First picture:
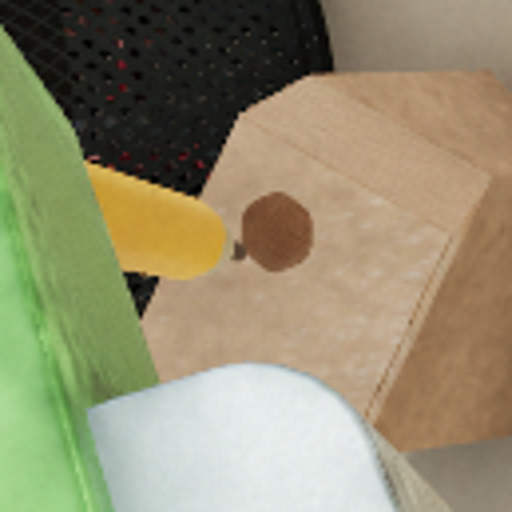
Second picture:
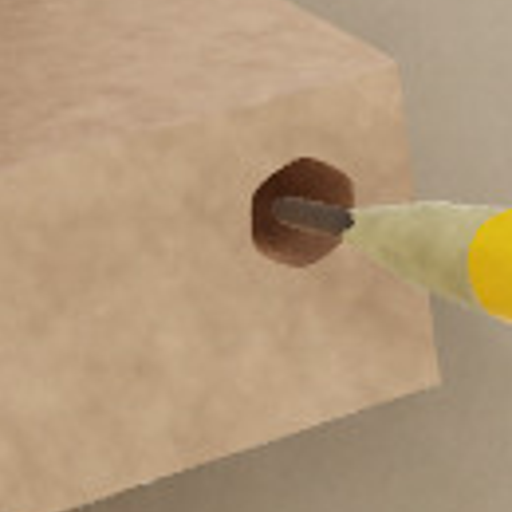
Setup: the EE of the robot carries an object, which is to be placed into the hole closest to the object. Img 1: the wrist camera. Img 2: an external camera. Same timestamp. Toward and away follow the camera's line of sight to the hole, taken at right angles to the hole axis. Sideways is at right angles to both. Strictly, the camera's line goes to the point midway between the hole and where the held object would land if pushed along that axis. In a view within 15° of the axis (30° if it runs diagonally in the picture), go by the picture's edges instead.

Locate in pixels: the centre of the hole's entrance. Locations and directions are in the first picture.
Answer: (276, 232)
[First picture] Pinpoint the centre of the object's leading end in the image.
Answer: (240, 252)
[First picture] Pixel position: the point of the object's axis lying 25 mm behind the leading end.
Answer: (188, 239)
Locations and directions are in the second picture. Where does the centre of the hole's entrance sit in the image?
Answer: (302, 212)
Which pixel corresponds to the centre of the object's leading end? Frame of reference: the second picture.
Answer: (276, 207)
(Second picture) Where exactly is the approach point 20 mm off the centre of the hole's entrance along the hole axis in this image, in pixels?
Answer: (434, 299)
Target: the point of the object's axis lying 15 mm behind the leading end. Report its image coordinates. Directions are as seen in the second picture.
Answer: (409, 239)
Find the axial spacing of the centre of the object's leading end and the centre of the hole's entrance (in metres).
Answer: 0.003
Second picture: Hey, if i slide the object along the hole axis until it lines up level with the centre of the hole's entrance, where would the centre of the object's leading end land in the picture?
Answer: (258, 195)
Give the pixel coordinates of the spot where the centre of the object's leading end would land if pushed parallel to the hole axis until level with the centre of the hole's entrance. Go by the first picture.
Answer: (246, 247)
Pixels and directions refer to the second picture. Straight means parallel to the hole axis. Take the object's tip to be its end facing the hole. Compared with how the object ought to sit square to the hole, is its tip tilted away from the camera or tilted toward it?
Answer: Toward it
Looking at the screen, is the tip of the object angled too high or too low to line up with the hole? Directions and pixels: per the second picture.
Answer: Too low
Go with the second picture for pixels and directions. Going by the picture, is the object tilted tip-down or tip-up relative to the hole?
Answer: tip-down
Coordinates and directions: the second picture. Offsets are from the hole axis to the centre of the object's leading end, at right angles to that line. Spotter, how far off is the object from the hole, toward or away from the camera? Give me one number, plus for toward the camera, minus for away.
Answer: +4 mm
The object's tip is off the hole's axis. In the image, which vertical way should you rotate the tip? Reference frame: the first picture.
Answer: Up
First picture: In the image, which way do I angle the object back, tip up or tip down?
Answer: Tip up
